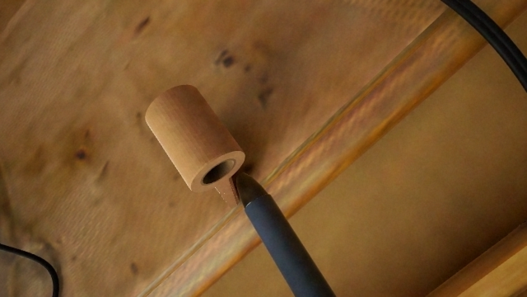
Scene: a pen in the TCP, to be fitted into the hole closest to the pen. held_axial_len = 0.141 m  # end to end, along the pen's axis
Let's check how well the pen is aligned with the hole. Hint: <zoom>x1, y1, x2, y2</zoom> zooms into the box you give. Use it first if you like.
<zoom>160, 110, 320, 270</zoom>
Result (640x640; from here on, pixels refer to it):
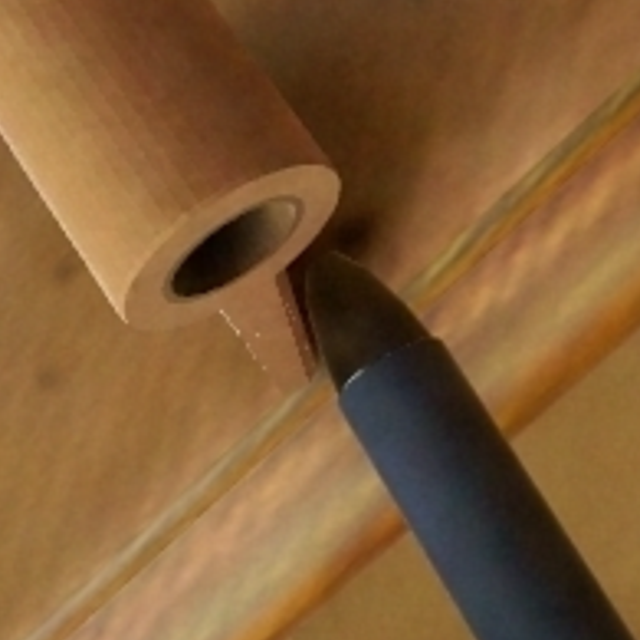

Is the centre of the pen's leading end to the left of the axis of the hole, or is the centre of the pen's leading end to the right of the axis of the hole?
right

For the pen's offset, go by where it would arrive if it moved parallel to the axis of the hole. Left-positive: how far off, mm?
-5.3 mm

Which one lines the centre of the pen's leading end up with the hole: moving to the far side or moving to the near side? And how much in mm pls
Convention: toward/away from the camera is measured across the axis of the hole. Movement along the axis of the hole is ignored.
7.7 mm to the near side

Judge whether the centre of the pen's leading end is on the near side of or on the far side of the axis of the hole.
far side

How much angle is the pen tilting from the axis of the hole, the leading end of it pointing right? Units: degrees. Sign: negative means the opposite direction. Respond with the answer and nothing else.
4

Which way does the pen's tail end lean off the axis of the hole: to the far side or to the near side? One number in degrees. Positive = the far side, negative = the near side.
-9

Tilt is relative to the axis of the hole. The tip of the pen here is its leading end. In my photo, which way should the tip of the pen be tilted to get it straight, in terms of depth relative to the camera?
Toward the camera

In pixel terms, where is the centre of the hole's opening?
[234, 250]

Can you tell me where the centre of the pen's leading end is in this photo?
[321, 261]

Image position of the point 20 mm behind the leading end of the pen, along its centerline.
[436, 448]

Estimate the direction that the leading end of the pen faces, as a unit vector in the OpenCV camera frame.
[-0.49, -0.71, 0.51]

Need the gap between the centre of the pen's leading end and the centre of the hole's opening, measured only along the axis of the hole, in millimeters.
2.4

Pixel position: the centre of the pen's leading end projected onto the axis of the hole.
[250, 272]

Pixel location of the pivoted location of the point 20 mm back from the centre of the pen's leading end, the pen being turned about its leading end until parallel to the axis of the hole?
[456, 449]

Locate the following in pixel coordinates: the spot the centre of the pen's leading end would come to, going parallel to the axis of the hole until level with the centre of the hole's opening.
[306, 240]
